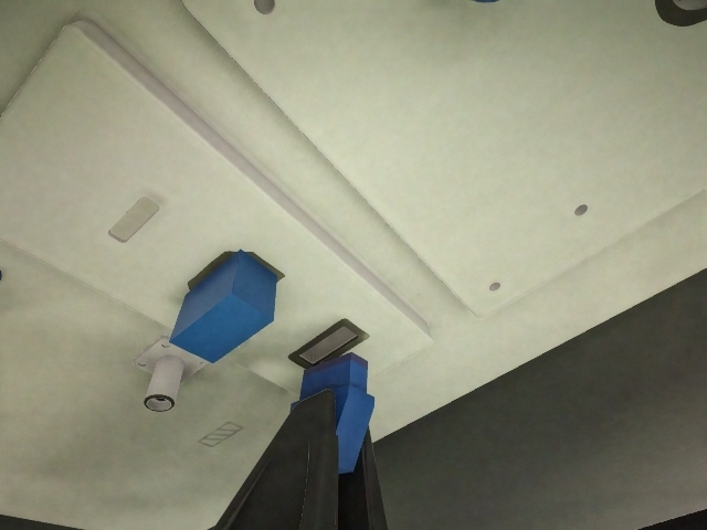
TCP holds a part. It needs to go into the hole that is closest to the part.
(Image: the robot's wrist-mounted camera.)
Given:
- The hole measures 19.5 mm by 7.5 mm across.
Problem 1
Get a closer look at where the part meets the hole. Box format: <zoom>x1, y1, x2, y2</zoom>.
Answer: <zoom>240, 270, 390, 420</zoom>
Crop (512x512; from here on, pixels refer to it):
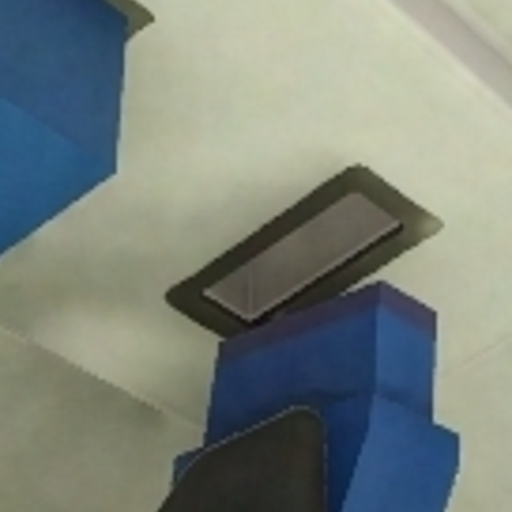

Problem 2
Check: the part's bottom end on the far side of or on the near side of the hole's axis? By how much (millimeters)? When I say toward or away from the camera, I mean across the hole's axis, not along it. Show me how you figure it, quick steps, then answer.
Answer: Leading end at (324, 327), hole at (300, 262)
Gap along the axis ≈ 13.3 mm
Pushed straight in, it lands at (310, 202)
Its miss has a component of 58.3 px to the near side
Scale that way ≈ 7.46 px/mm
Offset = 58.3 / 7.46 = 7.8 mm
Answer: near side, 7.8 mm

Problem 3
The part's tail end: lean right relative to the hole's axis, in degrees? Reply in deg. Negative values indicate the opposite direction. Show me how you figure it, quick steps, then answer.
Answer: Leading end at (324, 327)
10 mm back along its center line: (313, 452)
If it were straight, that would be at (337, 438)
The difference has a component of 25.4 px left
At about 13.43 px/mm, that's 25.4 / 13.43 = 1.9 mm
Its tail end leans asin(1.9 / 10) = 11° that way, so its leading end points right
Answer: -11

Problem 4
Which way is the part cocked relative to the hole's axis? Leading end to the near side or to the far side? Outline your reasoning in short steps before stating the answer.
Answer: If it were straight, the part would be seen about 53° from end-on
It's seen about 65° from end-on
Its tail end leans 65 - 53 = 12° to the far side, so its leading end points to the near side
Answer: near side
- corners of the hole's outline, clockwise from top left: (194, 296), (355, 188), (408, 228), (250, 330)
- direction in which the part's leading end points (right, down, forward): [0.06, -0.77, 0.64]
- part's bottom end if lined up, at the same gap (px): (313, 387)
